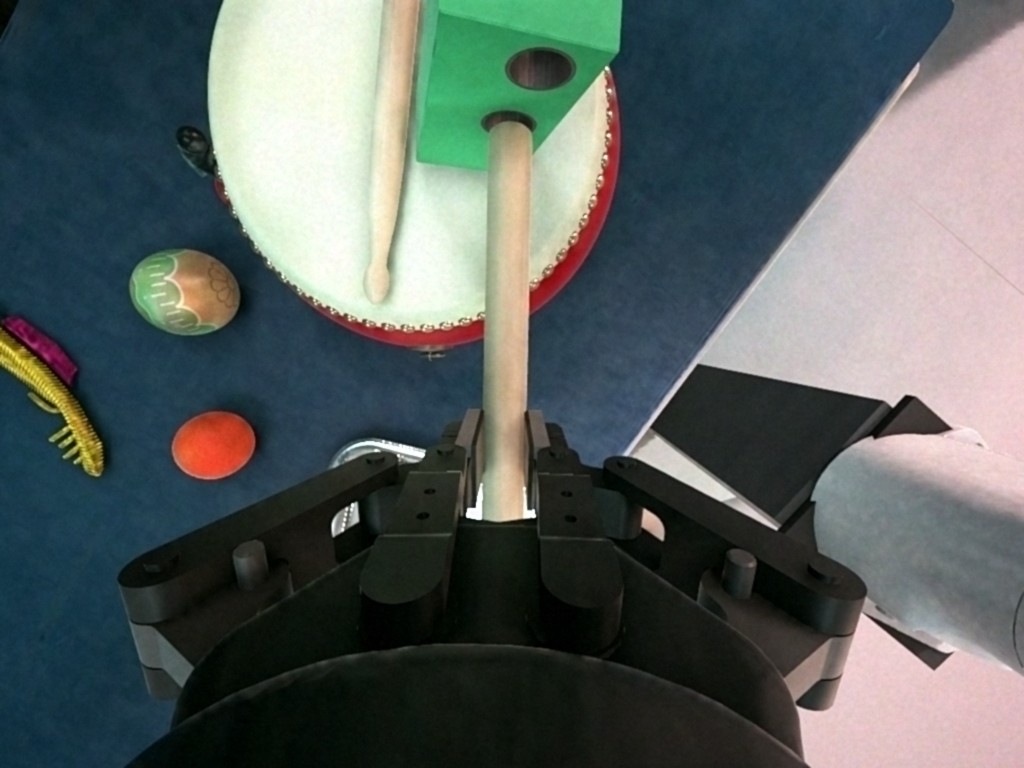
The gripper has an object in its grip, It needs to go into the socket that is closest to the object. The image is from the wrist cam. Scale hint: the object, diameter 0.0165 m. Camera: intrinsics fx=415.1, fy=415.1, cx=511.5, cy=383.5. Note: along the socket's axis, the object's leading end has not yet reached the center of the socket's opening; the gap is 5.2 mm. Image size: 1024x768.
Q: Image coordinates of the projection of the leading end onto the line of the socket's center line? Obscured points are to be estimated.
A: (508, 138)
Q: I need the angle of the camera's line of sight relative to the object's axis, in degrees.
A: 60
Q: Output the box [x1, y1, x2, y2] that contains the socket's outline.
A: [484, 112, 533, 136]
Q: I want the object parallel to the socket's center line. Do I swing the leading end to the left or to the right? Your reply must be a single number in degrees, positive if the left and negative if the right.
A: 0
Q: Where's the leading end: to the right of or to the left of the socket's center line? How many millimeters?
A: 0.7 mm right
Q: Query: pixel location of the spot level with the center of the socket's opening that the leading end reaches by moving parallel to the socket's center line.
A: (510, 114)
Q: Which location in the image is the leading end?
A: (510, 129)
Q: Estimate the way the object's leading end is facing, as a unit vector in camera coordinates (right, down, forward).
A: [0.02, -1.00, -0.03]
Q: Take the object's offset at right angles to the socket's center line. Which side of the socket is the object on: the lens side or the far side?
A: the lens side
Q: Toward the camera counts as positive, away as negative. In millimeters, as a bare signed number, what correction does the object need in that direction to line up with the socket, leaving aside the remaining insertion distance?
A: -7.7
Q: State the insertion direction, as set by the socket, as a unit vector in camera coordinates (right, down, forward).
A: [0.03, -0.99, -0.14]
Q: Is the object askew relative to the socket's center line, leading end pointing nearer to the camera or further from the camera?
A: further
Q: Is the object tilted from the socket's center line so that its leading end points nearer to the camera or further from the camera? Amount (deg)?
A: 6 degrees further
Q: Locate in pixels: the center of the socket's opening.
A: (508, 124)
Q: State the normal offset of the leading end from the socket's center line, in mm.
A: 7.8
